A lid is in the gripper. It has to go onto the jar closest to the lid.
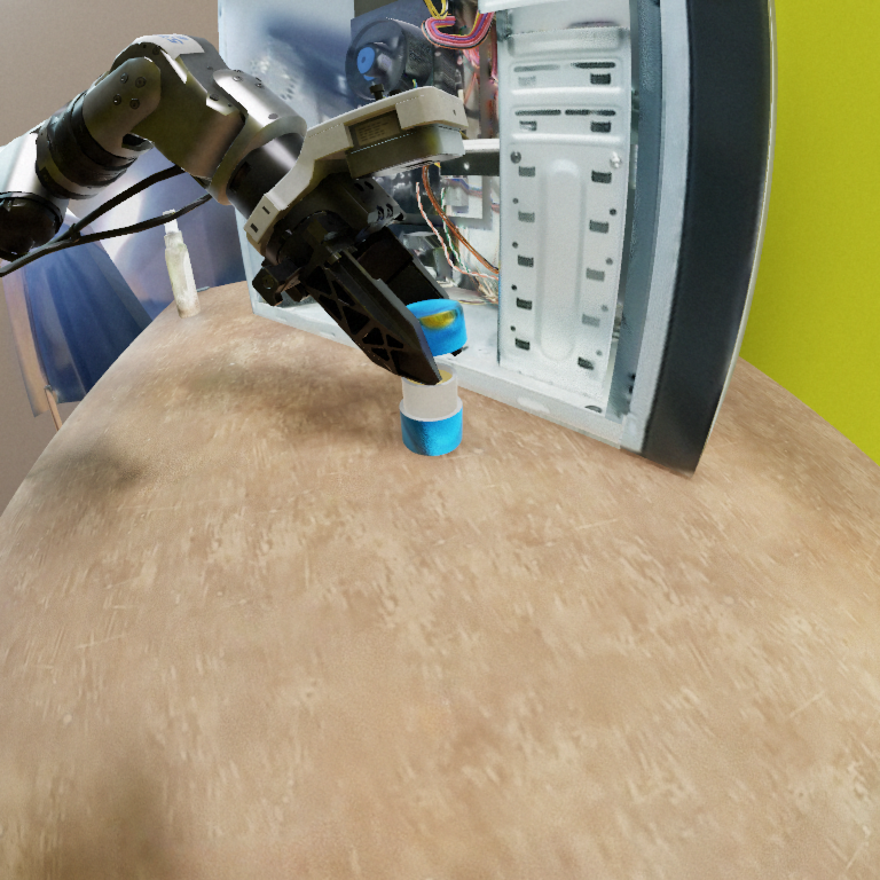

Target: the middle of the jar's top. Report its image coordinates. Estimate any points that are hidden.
(429,374)
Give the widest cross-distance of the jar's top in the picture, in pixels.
56
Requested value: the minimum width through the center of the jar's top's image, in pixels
25
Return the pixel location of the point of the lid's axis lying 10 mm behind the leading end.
(430,325)
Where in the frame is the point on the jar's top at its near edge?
(429,387)
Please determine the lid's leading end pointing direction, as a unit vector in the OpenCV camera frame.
[0.15, 0.83, 0.54]
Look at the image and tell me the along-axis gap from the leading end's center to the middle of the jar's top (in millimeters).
11.7
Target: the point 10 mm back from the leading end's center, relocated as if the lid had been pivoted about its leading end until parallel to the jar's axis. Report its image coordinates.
(433,325)
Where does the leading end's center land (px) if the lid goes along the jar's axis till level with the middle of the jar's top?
(434,365)
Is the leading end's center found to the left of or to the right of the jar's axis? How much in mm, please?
2.8 mm right
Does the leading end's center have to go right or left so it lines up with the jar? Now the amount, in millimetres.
2.8 mm left
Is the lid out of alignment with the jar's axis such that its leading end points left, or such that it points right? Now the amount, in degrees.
7° right
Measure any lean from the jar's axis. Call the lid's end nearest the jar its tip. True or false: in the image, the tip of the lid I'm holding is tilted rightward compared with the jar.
True
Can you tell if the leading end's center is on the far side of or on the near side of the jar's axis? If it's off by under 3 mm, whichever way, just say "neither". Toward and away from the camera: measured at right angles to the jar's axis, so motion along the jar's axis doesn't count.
Far side
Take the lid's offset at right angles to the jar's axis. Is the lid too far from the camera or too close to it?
Too far from the camera, by 8.8 mm.
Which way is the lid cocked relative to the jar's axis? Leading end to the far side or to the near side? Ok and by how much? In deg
2° to the near side
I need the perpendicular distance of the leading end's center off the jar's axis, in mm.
9.2
